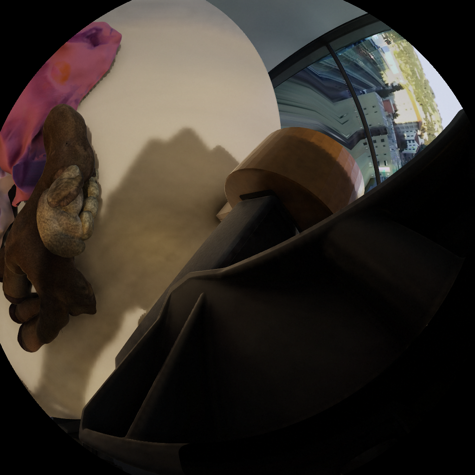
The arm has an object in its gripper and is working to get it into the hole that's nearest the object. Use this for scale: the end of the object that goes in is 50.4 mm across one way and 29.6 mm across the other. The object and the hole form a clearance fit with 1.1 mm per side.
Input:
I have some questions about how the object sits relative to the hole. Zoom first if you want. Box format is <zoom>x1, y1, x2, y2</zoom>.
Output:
<zoom>220, 150, 360, 290</zoom>
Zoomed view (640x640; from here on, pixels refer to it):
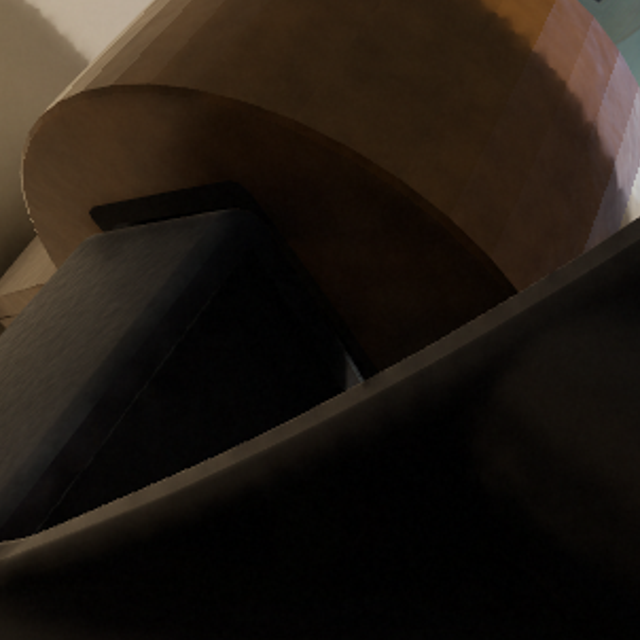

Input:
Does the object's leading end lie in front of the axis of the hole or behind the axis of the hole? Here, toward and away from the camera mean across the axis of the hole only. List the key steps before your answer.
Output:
Leading end at (267, 347), hole at (271, 341)
Gap along the axis ≈ 6.8 mm
Pushed straight in, it lands at (291, 310)
Its miss has a component of 37.5 px toward the viewer
Scale that way ≈ 3.09 px/mm
Offset = 37.5 / 3.09 = 12.1 mm
Answer: in front

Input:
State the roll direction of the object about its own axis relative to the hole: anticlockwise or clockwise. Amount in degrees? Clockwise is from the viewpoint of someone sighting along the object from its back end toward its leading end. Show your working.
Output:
Across its leading end, its midline runs from (172, 215) to (341, 456)
Matched to the hole, that would run from (170, 215) to (343, 456)
So it's rolled about 1° clockwise
Answer: clockwise, 1 deg

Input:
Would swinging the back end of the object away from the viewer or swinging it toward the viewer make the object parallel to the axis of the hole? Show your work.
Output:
If it were straight, the object would be seen about 65° from end-on
It's seen about 59° from end-on
Its back end leans 65 - 59 = 6° toward the viewer, so its leading end points away from the viewer
Answer: away
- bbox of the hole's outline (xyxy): [107, 204, 425, 457]
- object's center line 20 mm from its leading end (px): (190, 461)
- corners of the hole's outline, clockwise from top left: (107, 225), (244, 204), (425, 457), (287, 432)
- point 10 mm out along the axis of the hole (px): (237, 392)
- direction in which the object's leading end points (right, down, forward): [0.58, -0.74, 0.34]
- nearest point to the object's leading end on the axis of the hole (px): (248, 376)
